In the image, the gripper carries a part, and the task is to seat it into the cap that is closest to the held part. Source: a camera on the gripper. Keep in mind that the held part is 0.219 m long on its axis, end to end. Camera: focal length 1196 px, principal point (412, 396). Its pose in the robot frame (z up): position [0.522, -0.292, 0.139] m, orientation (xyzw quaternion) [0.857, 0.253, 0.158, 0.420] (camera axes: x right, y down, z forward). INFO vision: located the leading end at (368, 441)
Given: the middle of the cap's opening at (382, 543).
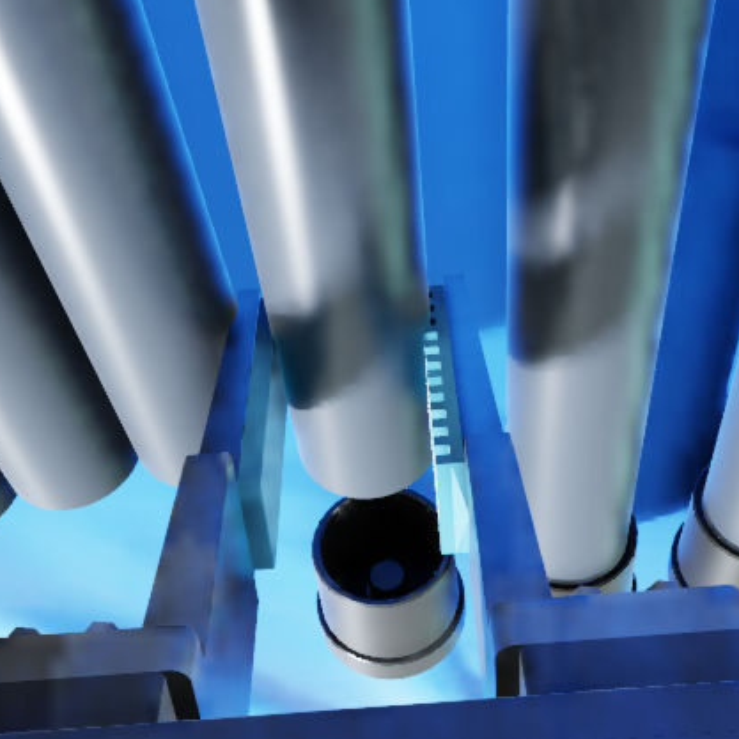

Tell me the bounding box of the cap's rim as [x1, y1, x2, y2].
[321, 491, 443, 598]
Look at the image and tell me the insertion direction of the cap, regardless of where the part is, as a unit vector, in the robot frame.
[0.62, -0.79, 0.02]
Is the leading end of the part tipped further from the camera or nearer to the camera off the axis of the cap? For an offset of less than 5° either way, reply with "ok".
ok
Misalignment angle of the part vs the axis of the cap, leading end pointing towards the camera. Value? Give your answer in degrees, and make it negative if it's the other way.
0
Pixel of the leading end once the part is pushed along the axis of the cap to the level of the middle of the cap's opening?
(385, 550)
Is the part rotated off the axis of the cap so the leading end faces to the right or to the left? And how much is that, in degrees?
0°
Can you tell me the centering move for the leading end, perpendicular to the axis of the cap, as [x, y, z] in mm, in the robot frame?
[-0.4, -0.4, -1.7]
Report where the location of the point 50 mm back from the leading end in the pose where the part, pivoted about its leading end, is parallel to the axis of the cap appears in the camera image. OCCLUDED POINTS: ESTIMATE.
(337, 242)
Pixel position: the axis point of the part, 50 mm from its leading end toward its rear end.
(339, 243)
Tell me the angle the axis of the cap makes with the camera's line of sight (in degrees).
31°
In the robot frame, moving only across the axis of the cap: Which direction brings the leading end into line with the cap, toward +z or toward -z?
-z
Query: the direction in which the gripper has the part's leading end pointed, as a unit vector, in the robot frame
[0.61, -0.79, 0.01]
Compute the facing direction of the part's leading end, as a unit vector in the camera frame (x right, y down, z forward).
[0.06, 0.61, 0.79]
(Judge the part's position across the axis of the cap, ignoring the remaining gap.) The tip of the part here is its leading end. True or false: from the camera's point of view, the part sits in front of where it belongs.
True
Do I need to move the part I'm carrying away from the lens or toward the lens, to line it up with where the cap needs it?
I need to move it away from the lens.
